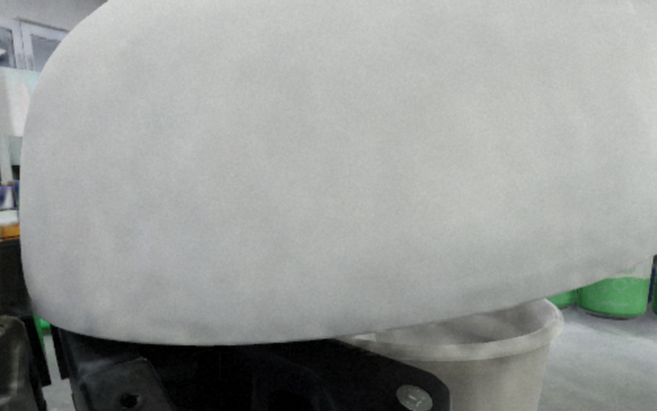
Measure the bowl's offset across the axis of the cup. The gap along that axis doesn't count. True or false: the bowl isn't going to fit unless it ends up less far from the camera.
False

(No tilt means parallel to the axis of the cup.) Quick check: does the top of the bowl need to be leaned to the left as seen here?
No.

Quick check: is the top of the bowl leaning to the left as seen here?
Yes.

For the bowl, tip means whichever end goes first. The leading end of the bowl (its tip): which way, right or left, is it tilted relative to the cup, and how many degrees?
Right, 6°

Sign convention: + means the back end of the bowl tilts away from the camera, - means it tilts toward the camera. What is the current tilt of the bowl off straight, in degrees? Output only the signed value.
-5

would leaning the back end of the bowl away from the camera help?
yes

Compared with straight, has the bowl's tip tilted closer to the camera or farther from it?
Farther from the camera.

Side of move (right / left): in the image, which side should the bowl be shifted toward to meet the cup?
Right
